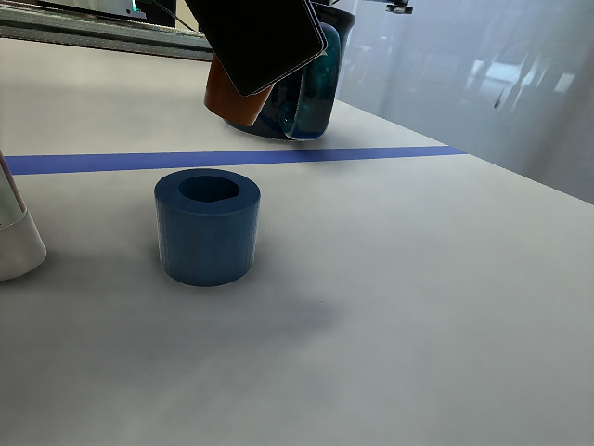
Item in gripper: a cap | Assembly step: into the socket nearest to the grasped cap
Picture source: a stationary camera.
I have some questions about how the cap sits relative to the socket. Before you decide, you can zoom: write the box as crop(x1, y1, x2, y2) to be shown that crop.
crop(150, 50, 350, 250)
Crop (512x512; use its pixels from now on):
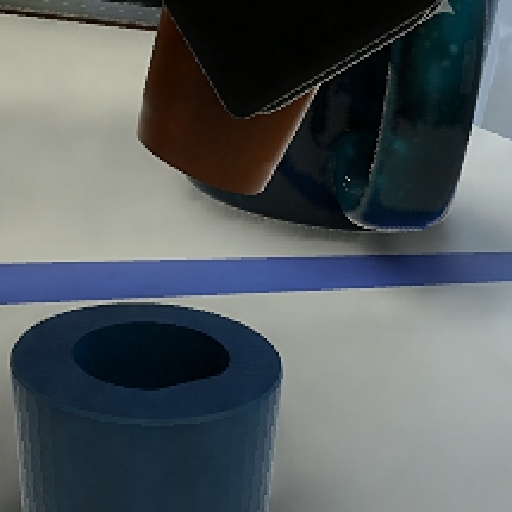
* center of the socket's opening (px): [153, 353]
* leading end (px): [201, 159]
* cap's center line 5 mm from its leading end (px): [217, 117]
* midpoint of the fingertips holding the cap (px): [355, 50]
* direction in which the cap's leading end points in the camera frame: [-0.45, 0.75, 0.48]
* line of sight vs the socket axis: 64 degrees
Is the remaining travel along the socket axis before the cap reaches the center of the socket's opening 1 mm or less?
no
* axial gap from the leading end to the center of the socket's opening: 24.3 mm
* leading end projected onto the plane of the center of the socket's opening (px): [193, 357]
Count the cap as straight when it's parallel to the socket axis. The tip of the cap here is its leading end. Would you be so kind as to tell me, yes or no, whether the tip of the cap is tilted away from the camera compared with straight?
Yes
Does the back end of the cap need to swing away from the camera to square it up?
Yes
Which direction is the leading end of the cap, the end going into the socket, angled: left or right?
left
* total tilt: 18 degrees
